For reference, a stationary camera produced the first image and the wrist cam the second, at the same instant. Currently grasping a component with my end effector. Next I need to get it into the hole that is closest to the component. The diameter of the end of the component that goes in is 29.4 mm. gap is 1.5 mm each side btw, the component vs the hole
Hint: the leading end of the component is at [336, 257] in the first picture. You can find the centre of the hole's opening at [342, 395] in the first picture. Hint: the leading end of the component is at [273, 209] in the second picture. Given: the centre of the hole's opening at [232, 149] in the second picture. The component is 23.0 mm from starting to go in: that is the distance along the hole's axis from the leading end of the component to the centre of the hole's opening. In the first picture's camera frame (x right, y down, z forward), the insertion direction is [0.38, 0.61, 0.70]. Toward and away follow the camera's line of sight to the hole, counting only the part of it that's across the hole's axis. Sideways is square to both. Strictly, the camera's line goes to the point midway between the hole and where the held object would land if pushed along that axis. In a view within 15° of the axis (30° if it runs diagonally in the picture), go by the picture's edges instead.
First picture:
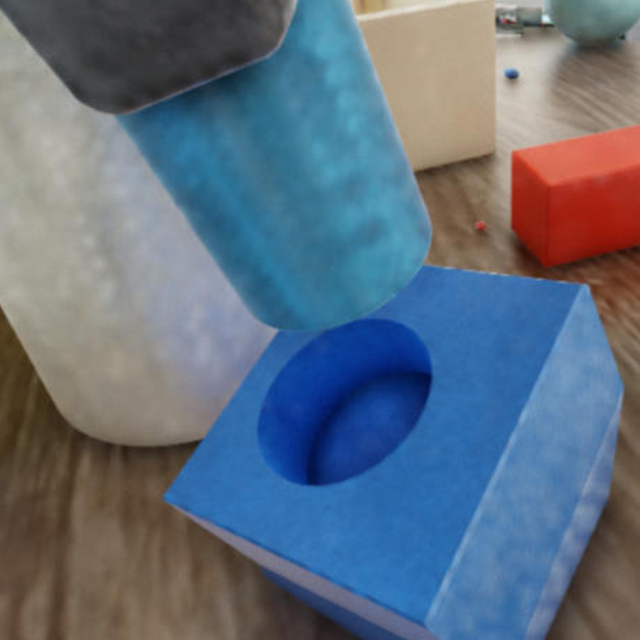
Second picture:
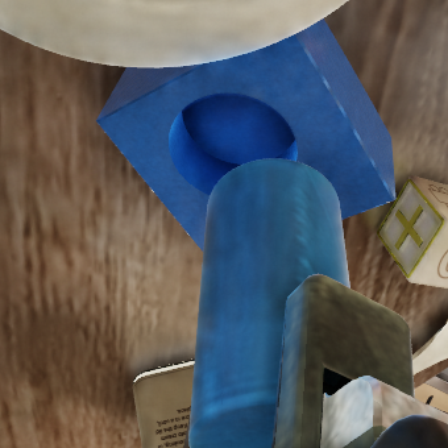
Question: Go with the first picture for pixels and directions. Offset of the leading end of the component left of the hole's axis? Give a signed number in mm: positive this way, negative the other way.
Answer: -12.6
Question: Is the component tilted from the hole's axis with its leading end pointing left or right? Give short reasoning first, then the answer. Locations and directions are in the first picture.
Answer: Leading end at [336, 257]
30 mm back along its center line: [239, 70]
If it were straight, that would be at [213, 83]
The difference has a component of 27.7 px right
At about 8.6 px/mm, that's 27.7 / 8.6 = 3.2 mm
Its back end leans asin(3.2 / 30) = 6° that way, so its leading end points left
Final answer: left
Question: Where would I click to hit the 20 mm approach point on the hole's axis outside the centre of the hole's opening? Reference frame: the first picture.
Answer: [278, 322]
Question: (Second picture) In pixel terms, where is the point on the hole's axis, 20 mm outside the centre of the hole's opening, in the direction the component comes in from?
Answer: [219, 198]
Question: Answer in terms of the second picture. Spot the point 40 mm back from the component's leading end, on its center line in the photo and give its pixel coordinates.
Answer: [275, 353]
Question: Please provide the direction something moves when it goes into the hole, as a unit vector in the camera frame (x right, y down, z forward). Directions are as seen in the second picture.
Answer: [0.12, -0.67, 0.73]
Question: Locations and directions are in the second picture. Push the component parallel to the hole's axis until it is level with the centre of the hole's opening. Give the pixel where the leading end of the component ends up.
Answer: [282, 151]
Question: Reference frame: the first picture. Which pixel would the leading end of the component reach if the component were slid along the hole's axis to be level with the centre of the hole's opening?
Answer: [402, 349]
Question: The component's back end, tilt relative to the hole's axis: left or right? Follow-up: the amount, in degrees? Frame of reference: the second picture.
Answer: right, 6 degrees
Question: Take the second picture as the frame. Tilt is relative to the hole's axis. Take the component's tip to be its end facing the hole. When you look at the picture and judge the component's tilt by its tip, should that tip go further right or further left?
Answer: The tip should go further right.
